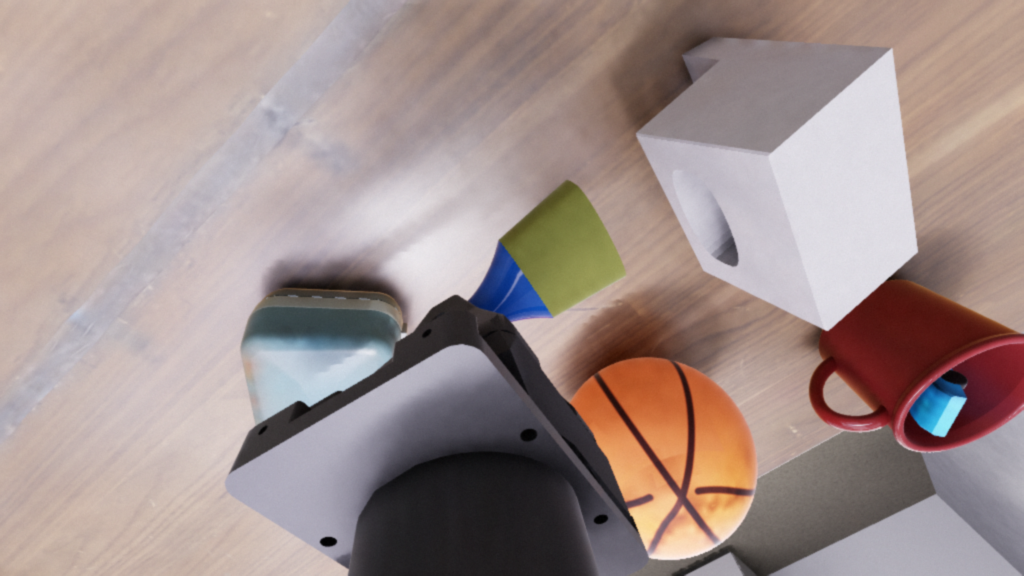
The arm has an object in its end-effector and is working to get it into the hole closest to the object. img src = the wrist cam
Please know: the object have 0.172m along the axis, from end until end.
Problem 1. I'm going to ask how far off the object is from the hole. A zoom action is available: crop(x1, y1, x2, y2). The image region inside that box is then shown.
crop(410, 50, 750, 390)
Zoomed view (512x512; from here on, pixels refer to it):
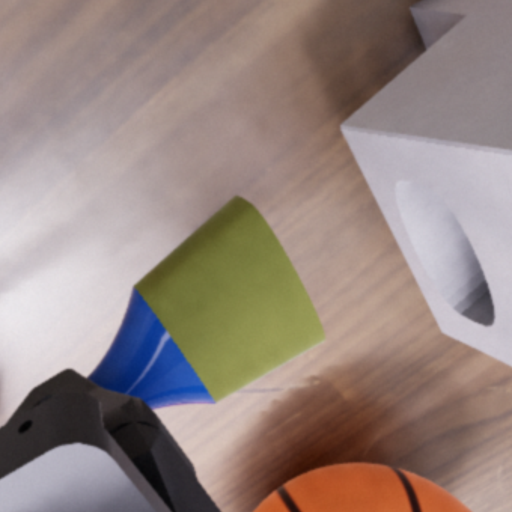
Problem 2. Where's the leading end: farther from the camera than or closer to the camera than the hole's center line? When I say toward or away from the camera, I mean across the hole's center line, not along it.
Farther
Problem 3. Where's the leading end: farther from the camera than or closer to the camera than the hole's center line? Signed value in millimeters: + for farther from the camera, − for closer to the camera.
3.6
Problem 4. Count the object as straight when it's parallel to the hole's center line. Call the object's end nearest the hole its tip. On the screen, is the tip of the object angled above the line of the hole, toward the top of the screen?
No
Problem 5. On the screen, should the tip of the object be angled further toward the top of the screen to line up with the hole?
Yes
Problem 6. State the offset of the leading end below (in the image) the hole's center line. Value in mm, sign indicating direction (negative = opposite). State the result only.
-27.9
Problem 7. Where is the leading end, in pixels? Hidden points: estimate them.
(281, 271)
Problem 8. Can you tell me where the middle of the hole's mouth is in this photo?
(445, 257)
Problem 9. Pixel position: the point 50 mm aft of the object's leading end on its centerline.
(144, 372)
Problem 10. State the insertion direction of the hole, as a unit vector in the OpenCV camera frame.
[0.76, -0.66, 0.01]
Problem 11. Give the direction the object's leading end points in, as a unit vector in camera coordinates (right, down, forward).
[0.81, -0.59, 0.01]
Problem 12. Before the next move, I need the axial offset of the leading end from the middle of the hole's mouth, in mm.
36.9 mm
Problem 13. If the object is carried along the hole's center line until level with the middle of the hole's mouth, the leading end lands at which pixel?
(375, 190)
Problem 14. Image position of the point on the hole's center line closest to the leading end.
(348, 341)
